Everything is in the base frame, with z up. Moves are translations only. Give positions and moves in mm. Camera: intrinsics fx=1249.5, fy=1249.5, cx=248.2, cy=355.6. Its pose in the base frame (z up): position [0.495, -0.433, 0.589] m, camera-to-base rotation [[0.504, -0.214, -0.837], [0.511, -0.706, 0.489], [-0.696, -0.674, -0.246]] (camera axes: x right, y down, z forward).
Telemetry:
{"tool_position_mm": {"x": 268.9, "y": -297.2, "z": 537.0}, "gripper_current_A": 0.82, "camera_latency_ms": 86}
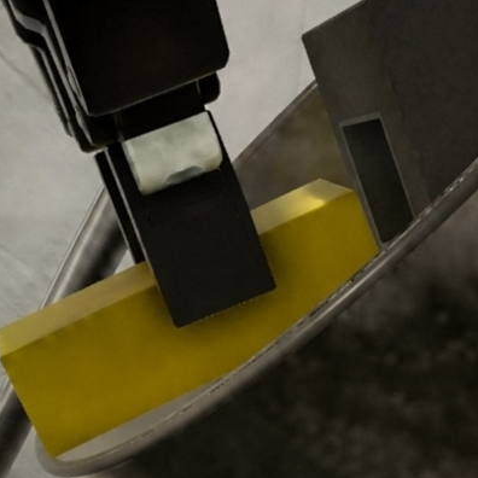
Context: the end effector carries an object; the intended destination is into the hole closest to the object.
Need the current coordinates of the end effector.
{"x": 268.9, "y": -297.2, "z": 537.0}
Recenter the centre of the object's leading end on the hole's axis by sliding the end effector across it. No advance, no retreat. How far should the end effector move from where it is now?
{"x": -0.6, "y": 4.1, "z": 7.1}
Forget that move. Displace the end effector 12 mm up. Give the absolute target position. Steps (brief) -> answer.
Now at {"x": 268.9, "y": -297.2, "z": 537.0}
Move by {"x": 0.0, "y": 0.0, "z": 12.0}
x: 268.9 + 0.0 = 268.9
y: -297.2 + 0.0 = -297.2
z: 537.0 + 12.0 = 549.0
Final answer: {"x": 268.9, "y": -297.2, "z": 549.0}
